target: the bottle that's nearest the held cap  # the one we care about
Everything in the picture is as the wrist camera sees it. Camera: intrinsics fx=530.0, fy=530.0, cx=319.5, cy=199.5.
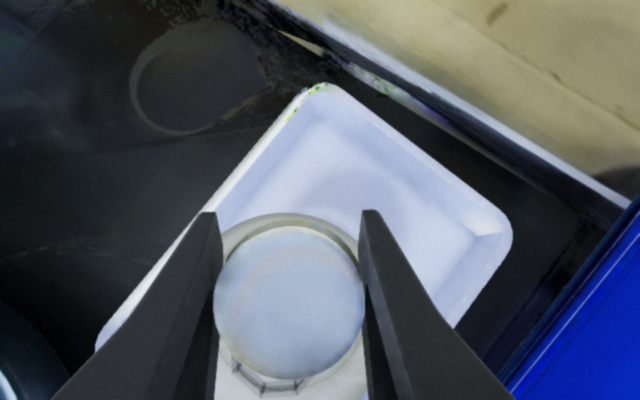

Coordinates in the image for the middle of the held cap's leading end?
(291, 291)

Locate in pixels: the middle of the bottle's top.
(276, 350)

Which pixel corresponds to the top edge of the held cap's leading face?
(292, 219)

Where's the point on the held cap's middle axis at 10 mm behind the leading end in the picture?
(290, 298)

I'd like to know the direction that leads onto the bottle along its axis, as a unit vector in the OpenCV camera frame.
[-0.04, 0.13, 0.99]

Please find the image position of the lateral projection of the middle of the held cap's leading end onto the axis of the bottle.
(272, 366)

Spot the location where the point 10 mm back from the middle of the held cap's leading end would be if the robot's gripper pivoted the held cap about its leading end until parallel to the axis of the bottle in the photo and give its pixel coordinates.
(291, 293)

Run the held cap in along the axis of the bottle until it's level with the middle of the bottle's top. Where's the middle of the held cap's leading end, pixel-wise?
(292, 288)

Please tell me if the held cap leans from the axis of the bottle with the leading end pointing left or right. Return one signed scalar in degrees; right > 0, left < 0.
1

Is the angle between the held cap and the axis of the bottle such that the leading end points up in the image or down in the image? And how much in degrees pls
6° up

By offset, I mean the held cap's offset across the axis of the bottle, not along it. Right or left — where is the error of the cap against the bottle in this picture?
Right

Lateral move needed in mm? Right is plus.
-4.2 mm

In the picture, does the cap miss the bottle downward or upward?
It misses upward in the picture.
